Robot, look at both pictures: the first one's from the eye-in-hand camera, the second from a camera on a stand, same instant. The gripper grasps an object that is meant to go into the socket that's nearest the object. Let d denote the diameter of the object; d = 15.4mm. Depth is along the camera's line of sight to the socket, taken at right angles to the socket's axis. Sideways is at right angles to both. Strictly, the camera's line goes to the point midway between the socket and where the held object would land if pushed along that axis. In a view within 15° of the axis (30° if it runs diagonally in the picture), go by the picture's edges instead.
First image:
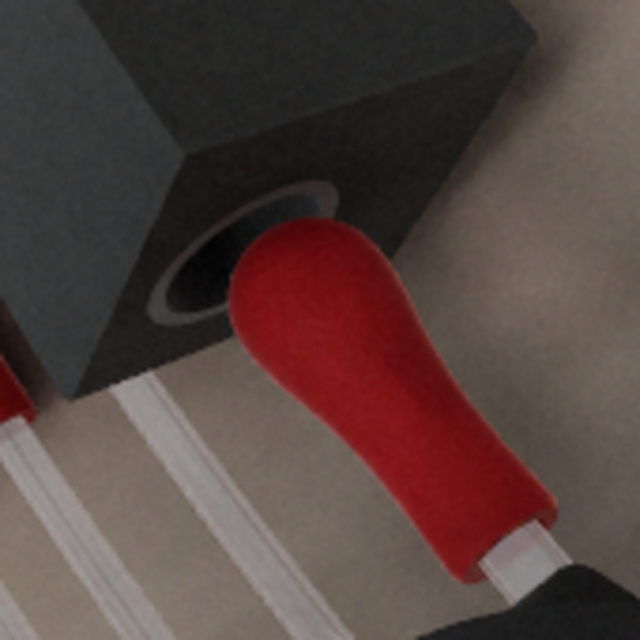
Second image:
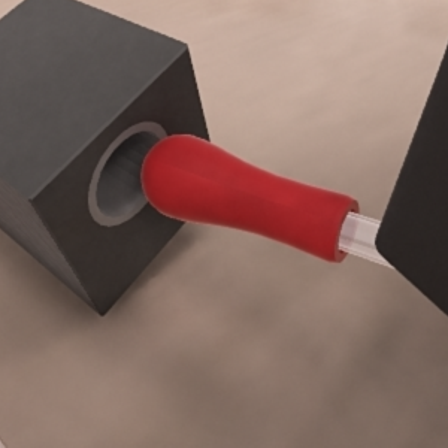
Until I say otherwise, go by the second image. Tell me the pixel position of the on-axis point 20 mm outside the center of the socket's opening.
(215, 227)
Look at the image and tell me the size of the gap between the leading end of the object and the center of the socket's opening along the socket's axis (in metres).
0.0014 m
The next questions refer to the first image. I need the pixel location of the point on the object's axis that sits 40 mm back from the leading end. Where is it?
(529, 568)
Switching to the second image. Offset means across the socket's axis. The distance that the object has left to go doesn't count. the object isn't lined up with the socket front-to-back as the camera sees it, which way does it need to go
forward, toward the camera
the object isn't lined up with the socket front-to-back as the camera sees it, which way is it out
back, away from the camera
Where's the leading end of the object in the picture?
(149, 165)
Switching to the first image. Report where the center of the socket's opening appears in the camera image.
(245, 255)
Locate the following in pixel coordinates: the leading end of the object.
(268, 243)
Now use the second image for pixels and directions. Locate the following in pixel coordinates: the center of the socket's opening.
(130, 174)
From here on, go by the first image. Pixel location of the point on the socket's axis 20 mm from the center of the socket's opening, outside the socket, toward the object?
(365, 418)
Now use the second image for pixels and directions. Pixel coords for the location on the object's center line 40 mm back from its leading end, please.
(363, 236)
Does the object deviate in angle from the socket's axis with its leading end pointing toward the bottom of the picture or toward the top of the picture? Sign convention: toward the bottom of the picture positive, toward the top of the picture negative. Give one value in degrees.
+10.2
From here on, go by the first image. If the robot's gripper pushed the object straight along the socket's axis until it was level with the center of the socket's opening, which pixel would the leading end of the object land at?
(260, 232)
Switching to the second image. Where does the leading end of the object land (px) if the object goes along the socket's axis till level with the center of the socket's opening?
(144, 162)
